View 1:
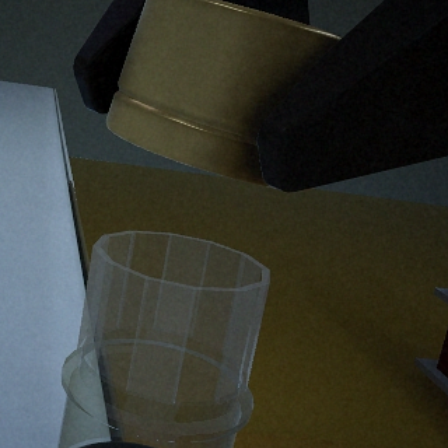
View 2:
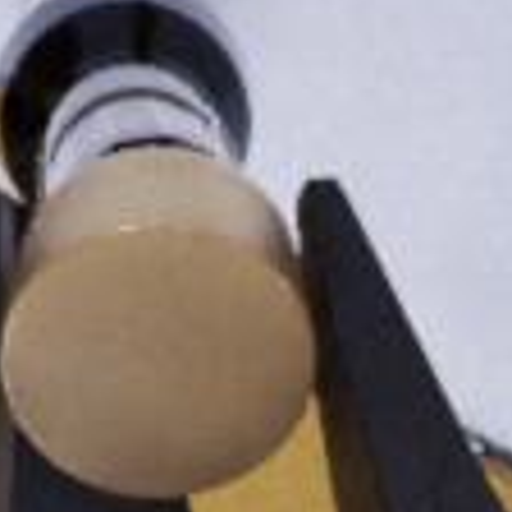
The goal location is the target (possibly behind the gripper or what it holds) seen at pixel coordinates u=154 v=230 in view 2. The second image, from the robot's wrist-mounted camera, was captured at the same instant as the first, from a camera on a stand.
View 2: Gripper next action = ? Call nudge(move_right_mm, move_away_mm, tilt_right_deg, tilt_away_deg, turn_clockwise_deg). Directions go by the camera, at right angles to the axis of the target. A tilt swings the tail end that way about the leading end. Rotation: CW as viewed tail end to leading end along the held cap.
nudge(1.6, 0.3, 6, -4, 0)

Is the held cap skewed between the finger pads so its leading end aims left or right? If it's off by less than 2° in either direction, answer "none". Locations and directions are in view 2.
none
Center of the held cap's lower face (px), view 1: (208, 155)
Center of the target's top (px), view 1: (181, 257)
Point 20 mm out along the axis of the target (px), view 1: (201, 149)
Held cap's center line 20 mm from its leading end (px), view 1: (246, 41)
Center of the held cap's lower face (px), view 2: (158, 278)
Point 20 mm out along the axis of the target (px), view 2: (171, 277)
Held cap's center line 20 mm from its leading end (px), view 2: (164, 355)
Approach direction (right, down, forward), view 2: [-0.15, -0.18, 0.97]
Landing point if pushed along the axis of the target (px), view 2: (143, 231)
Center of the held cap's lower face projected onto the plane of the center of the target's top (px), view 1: (188, 260)

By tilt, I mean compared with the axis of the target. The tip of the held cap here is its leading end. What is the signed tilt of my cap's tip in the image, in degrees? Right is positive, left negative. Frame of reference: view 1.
-7°

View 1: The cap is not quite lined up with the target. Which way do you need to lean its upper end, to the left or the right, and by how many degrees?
To the left, 7°
